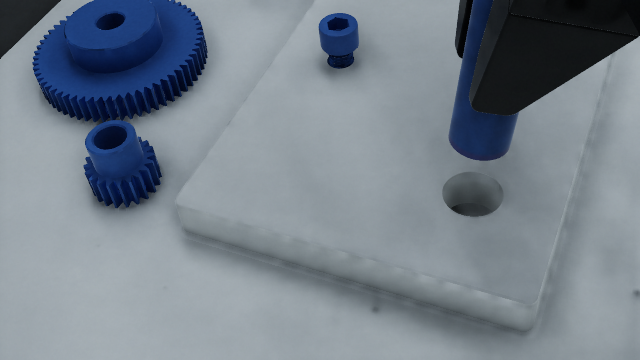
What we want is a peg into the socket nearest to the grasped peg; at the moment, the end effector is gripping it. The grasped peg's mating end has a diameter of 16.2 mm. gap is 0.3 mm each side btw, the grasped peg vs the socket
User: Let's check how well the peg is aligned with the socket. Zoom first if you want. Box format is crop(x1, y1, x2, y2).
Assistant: crop(380, 80, 550, 250)
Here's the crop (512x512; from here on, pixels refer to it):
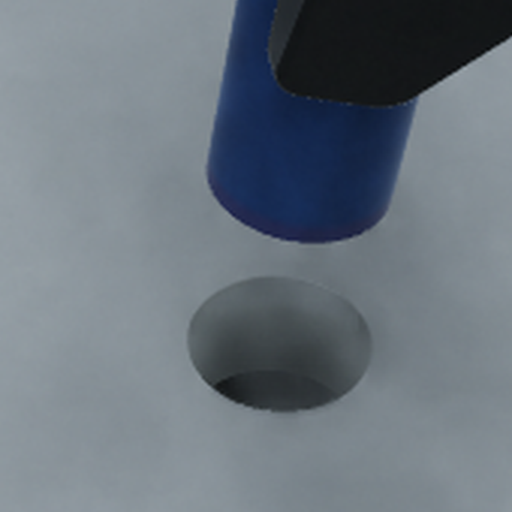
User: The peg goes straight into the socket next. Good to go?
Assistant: No. Swing the peg's top 6 degrees left and 2 degrees toward the camera, pivoting on its bottom. Shift the peg 0.6 mm left and 1.5 mm away from the camera. Then push it straight in.
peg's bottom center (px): (298, 182)
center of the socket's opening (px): (279, 341)
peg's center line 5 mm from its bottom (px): (307, 139)
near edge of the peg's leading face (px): (293, 246)
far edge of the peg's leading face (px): (302, 121)
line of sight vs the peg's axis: 48 degrees
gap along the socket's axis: 22.3 mm
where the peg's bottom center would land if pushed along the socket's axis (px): (284, 353)
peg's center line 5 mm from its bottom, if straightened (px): (301, 140)
